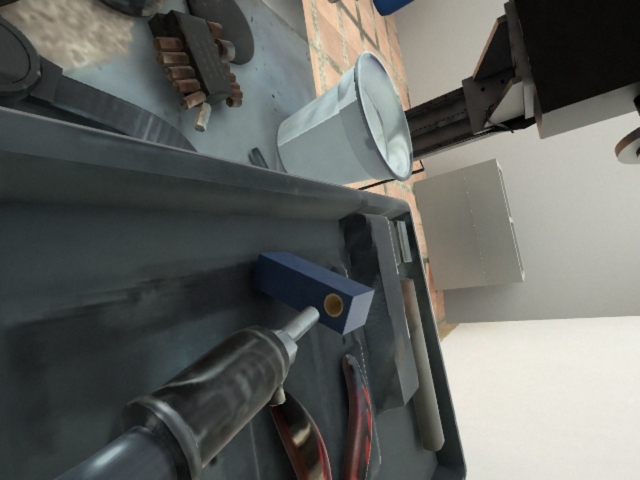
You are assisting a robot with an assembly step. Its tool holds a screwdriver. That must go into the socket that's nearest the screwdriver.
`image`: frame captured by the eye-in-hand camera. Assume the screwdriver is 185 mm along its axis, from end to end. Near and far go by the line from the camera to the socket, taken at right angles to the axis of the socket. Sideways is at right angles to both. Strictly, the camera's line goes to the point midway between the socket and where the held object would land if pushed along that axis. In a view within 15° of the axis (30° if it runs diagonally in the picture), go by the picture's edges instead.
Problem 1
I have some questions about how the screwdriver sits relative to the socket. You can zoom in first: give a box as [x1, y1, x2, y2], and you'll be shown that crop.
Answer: [260, 260, 360, 360]
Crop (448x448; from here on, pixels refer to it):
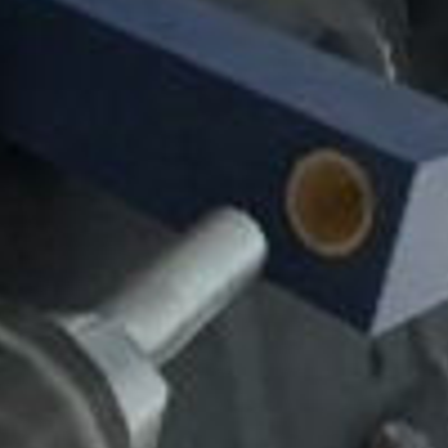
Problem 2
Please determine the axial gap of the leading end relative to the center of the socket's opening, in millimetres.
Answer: 15 mm
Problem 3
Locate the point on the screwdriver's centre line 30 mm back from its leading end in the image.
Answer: (60, 389)
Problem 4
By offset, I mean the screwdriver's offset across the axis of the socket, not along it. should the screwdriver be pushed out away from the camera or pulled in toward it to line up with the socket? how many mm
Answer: pulled in toward the camera, 2 mm
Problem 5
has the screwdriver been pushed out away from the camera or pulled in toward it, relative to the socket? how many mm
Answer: pushed out away from the camera, 2 mm
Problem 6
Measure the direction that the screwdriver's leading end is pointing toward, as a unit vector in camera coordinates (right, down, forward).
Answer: [0.46, -0.22, 0.86]
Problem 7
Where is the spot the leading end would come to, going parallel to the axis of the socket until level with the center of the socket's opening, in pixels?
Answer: (314, 212)
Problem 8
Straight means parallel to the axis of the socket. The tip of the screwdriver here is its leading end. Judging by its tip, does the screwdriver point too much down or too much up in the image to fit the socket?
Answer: up
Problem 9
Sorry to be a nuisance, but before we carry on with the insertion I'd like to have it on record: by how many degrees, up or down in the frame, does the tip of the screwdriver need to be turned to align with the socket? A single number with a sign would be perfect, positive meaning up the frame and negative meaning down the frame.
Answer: -13°
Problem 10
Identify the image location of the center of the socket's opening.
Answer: (329, 202)
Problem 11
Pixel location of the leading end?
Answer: (235, 239)
